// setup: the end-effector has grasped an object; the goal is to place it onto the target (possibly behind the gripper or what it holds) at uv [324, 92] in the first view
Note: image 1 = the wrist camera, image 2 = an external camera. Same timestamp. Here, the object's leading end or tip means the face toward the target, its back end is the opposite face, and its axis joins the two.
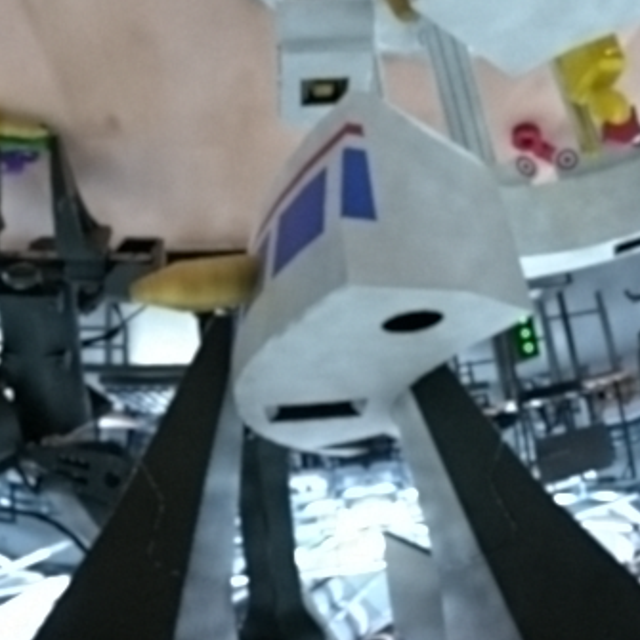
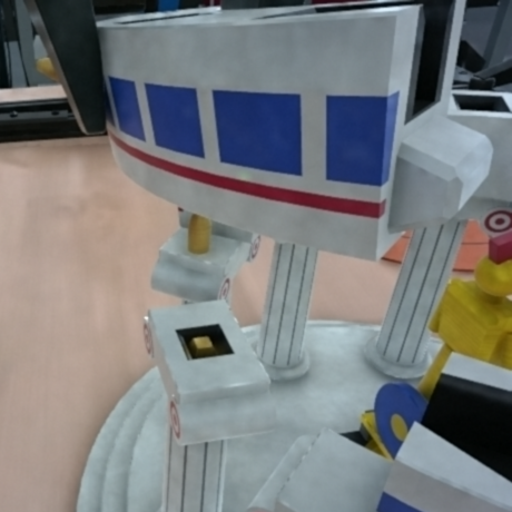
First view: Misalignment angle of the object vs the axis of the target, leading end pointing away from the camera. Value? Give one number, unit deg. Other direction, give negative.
9

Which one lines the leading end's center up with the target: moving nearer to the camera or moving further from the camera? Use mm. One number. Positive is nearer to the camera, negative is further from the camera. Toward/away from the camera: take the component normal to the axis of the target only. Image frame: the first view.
-1.9

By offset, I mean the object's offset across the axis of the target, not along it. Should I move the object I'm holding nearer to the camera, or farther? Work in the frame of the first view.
I should move it farther.
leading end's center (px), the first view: (344, 279)
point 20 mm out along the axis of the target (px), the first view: (332, 163)
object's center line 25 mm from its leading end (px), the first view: (358, 395)
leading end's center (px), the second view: (212, 159)
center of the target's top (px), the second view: (204, 341)
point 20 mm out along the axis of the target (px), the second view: (208, 276)
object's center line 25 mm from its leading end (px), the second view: (210, 30)
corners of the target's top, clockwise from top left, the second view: (145, 308), (225, 297), (273, 380), (178, 394)
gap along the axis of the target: 48.6 mm
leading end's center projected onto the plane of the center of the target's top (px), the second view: (200, 336)
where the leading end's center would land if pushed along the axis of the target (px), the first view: (323, 88)
